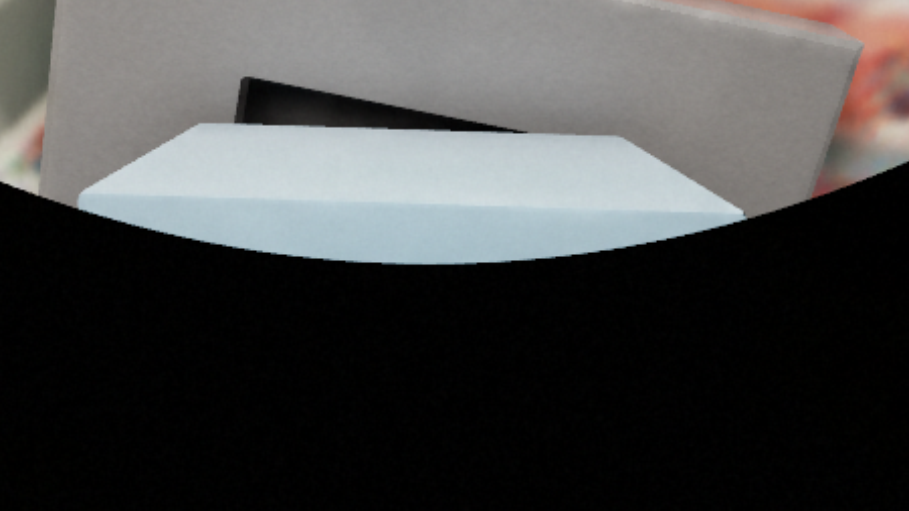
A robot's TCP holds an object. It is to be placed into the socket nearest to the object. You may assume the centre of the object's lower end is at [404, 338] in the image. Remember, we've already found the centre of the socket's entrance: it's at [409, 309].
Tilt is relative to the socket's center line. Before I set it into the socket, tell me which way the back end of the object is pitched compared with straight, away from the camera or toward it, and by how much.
Toward the camera by 10.1°
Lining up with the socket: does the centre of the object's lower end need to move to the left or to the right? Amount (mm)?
0.7 mm right
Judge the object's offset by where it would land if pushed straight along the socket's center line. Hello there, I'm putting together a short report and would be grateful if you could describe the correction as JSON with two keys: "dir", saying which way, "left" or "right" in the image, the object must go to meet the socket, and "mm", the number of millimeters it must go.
{"dir": "right", "mm": 0.7}
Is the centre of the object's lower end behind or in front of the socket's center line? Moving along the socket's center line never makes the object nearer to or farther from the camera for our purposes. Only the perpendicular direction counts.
behind
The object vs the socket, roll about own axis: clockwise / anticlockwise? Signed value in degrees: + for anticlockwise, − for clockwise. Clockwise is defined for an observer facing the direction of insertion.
+9.7
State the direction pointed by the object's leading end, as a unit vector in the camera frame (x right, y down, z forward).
[-0.01, -0.19, 0.98]
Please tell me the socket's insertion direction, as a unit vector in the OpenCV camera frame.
[-0.01, -0.36, 0.93]
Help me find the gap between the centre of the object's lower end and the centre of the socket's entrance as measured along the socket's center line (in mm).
8.3
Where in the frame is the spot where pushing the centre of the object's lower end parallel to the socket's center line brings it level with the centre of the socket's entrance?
[405, 313]
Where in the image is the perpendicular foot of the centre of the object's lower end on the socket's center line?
[409, 334]
